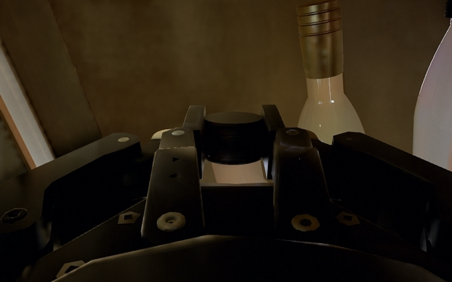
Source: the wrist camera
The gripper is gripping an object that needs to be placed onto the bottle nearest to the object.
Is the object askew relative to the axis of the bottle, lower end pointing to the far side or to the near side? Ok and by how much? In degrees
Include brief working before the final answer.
If it were straight, the object would be seen about 64° from end-on
It's seen about 72° from end-on
Its top leans 72 - 64 = 8° to the far side, so its lower end points to the near side
So: 8 degrees to the near side
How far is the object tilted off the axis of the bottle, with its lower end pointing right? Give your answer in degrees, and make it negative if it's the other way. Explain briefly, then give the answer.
Lower end at (233, 154)
10 mm back along its center line: (233, 135)
If it were straight, that would be at (229, 136)
The difference has a component of 4.2 px right
At about 2.08 px/mm, that's 4.2 / 2.08 = 2.0 mm
Its top leans asin(2.0 / 10) = 12° that way, so its lower end points left
So: -12
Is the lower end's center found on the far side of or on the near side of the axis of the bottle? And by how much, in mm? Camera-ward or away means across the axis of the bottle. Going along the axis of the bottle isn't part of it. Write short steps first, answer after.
Lower end at (233, 154), bottle at (234, 156)
Gap along the axis ≈ 4.2 mm
Pushed straight on, it lands at (234, 162)
Its miss has a component of 6.0 px to the near side
Scale that way ≈ 0.9 px/mm
Offset = 6.0 / 0.9 = 6.7 mm
So: 6.7 mm to the near side
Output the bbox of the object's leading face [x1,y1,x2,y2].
[202, 146, 263, 165]
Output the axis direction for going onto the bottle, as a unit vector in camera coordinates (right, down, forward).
[0.20, 0.89, 0.40]
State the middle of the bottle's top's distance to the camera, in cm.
16.6 cm
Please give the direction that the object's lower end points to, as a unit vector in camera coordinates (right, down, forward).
[0.01, 0.96, 0.27]
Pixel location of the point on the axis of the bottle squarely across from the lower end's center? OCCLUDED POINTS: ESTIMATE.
(233, 148)
